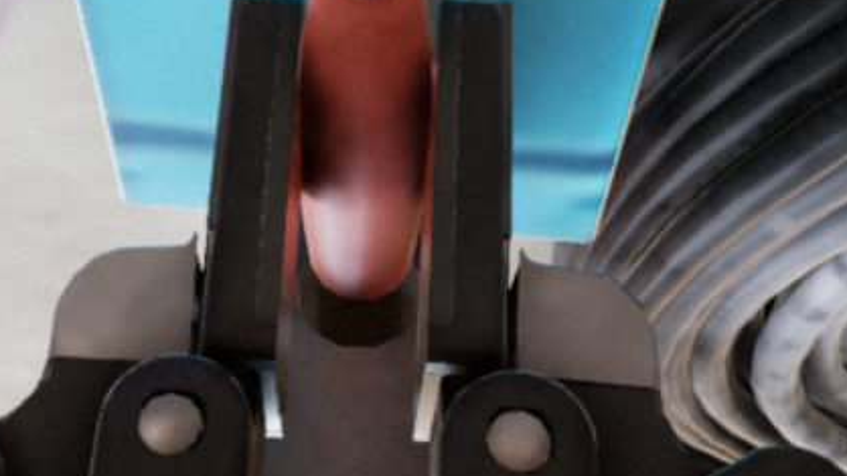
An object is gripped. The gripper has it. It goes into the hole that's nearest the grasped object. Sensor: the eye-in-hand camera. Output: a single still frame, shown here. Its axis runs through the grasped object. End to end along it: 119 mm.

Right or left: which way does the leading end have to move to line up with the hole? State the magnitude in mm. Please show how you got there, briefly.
Leading end at (360, 263), hole at (359, 289)
Gap along the axis ≈ 2.0 mm
Pushed straight in, it lands at (360, 271)
Its miss has a component of 0.2 px right
Scale that way ≈ 8.42 px/mm
Offset = 0.2 / 8.42 = 0.0 mm
=> 0.0 mm
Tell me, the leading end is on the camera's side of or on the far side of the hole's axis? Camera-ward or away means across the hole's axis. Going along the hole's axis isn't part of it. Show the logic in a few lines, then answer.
Leading end at (360, 263), hole at (359, 289)
Gap along the axis ≈ 2.0 mm
Pushed straight in, it lands at (360, 271)
Its miss has a component of 17.9 px away from the camera
Scale that way ≈ 7.4 px/mm
Offset = 17.9 / 7.4 = 2.4 mm
=> far side
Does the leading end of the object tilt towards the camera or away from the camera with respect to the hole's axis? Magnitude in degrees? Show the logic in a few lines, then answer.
If it were straight, the object would be seen about 29° from end-on
It's seen about 30° from end-on
Its tail end leans 30 - 29 = 1° away from the camera, so its leading end points towards the camera
=> towards, 1°
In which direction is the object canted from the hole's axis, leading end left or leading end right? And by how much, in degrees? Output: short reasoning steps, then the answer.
Leading end at (360, 263)
30 mm back along its center line: (366, 114)
If it were straight, that would be at (364, 115)
The difference has a component of 1.4 px right
At about 10.06 px/mm, that's 1.4 / 10.06 = 0.1 mm
Its tail end leans asin(0.1 / 30) = 0° that way
=> 0°
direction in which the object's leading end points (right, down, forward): [0.00, 0.56, 0.83]
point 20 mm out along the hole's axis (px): (362, 199)
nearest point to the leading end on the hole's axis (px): (359, 281)
